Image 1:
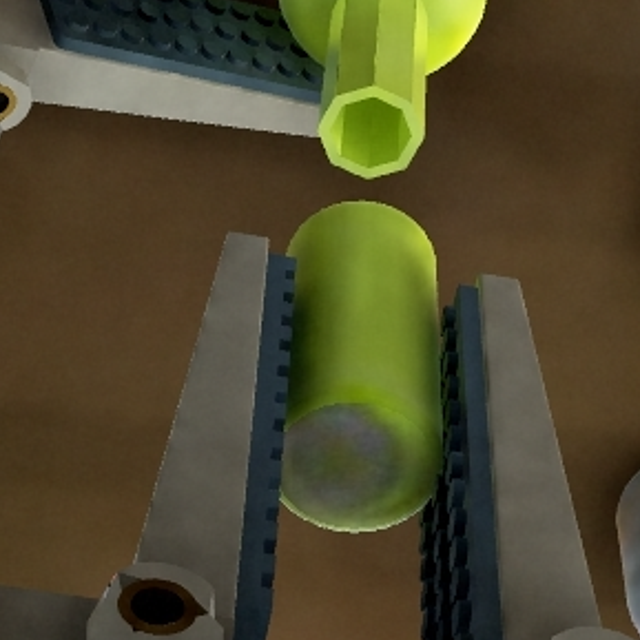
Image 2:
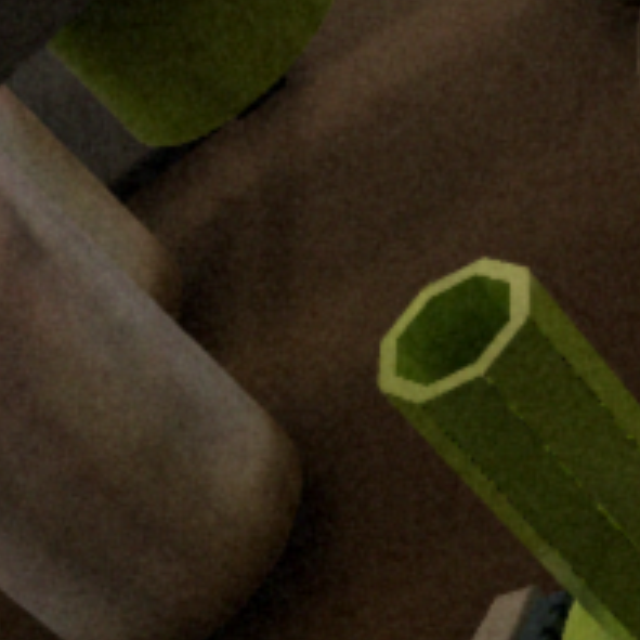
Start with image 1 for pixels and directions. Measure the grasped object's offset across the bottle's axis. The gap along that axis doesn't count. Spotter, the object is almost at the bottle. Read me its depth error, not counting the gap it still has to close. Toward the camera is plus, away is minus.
-2 mm
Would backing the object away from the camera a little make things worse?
Yes
